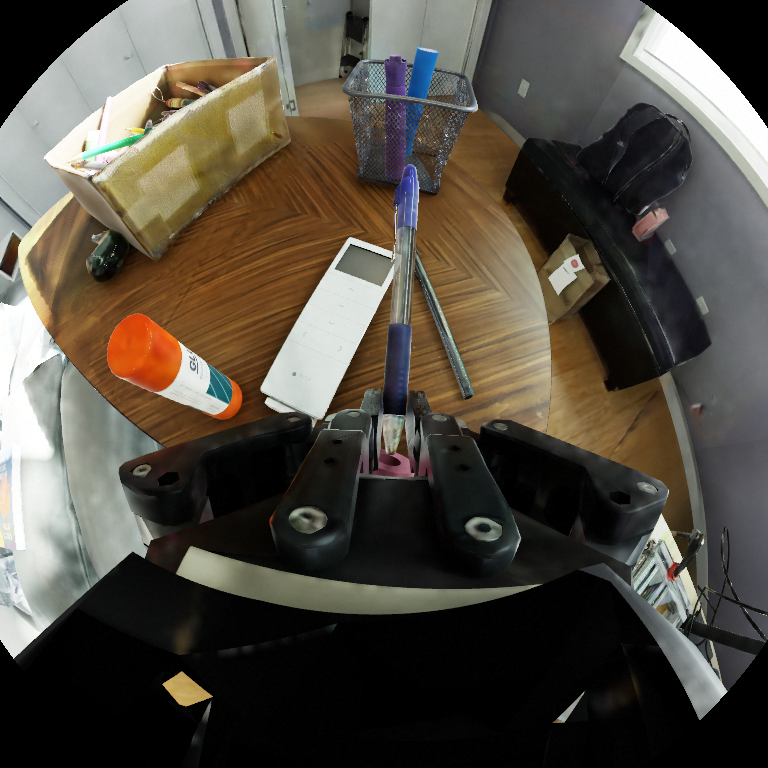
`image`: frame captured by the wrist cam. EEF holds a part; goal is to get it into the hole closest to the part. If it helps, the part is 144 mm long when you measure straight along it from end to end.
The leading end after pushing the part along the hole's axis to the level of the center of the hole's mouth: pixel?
[388, 462]
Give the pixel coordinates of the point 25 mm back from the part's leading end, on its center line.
[394, 399]
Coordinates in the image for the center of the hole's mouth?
[388, 459]
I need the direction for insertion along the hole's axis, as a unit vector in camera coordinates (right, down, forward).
[-0.28, 0.95, 0.13]
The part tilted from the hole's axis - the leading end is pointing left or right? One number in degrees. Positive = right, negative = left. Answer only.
12.9
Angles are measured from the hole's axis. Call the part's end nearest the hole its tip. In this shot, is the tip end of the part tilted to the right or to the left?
It's tilted to the right.
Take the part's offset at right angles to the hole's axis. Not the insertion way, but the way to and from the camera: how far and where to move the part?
3 mm farther from the camera
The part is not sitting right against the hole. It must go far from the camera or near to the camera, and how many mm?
Far from the camera, by 3 mm.
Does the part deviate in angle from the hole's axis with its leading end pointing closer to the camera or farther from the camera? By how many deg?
5.2 degrees closer
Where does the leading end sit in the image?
[390, 454]
